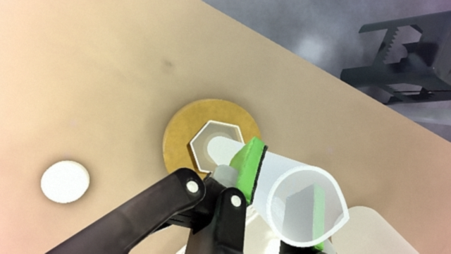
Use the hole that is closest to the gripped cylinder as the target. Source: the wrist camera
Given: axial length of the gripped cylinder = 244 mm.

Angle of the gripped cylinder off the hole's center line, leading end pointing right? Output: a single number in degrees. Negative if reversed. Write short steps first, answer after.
Leading end at (218, 148)
50 mm back along its center line: (225, 152)
If it were straight, that would be at (229, 157)
The difference has a component of 3.9 px left
At about 0.85 px/mm, that's 3.9 / 0.85 = 4.6 mm
Its tail end leans asin(4.6 / 50) = 5° that way, so its leading end points right
Final answer: 5
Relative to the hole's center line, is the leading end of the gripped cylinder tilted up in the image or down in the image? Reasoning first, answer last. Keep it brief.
Leading end at (218, 148)
50 mm back along its center line: (225, 152)
If it were straight, that would be at (229, 157)
The difference has a component of 4.9 px up in the image
At about 0.86 px/mm, that's 4.9 / 0.86 = 5.7 mm
Its tail end leans asin(5.7 / 50) = 7° that way, so its leading end points down in the image
Final answer: Down
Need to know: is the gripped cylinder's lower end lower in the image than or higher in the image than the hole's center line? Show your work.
Leading end at (218, 148), hole at (215, 150)
Gap along the axis ≈ 8.2 mm
Pushed straight in, it lands at (217, 146)
Its miss has a component of 3.3 px up in the image
Scale that way ≈ 0.73 px/mm
Offset = 3.3 / 0.73 = 4.5 mm
Final answer: Higher
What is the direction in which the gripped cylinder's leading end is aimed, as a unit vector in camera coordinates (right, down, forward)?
[-0.17, -0.02, 0.99]
